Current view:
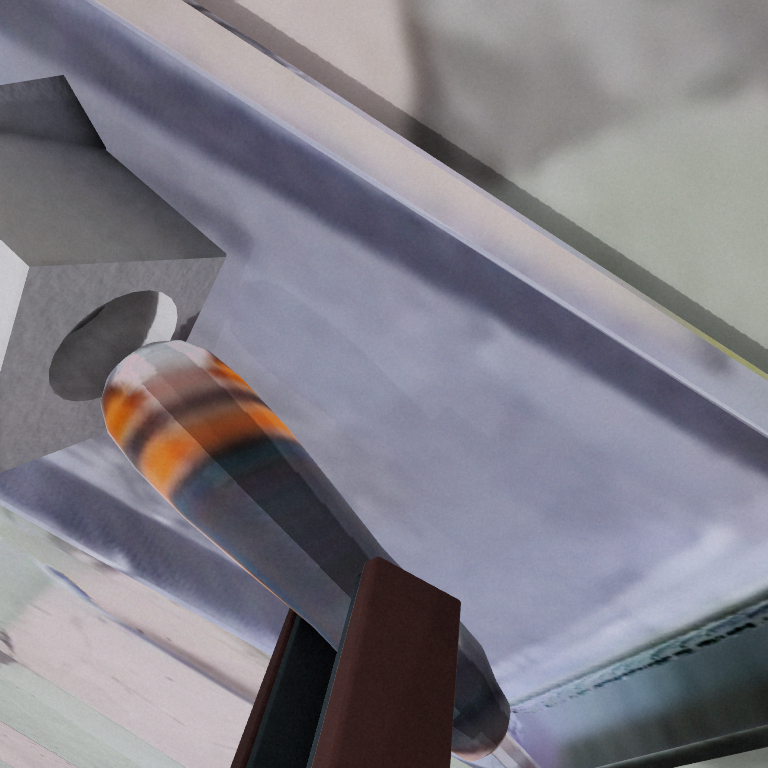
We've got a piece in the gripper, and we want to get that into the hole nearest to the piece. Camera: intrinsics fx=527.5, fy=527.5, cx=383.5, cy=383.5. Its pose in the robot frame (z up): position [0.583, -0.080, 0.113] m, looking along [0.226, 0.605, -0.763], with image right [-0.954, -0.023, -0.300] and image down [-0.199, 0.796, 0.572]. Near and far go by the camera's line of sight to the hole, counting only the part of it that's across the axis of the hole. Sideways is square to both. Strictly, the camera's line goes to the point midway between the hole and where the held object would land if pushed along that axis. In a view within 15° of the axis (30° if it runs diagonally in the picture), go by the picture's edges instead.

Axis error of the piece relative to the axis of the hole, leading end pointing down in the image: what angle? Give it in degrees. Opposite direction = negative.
-3
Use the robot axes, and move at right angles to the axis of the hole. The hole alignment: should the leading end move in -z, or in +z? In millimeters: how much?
0.1 mm -z
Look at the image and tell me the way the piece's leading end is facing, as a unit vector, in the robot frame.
[0.80, -0.56, -0.20]
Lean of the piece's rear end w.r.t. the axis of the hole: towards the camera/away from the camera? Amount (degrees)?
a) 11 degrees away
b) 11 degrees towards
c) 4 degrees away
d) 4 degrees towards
a
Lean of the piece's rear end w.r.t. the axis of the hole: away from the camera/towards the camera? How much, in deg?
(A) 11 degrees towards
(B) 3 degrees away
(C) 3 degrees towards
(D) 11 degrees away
D
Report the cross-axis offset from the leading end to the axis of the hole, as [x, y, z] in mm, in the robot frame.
[-0.1, -0.1, -0.1]
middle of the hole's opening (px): (118, 347)
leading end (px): (132, 361)
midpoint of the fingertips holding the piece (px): (366, 615)
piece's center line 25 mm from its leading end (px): (214, 446)
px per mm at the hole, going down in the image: 4.9
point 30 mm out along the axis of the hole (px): (217, 440)
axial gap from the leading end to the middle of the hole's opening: 4.3 mm
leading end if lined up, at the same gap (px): (132, 360)
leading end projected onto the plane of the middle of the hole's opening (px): (118, 348)
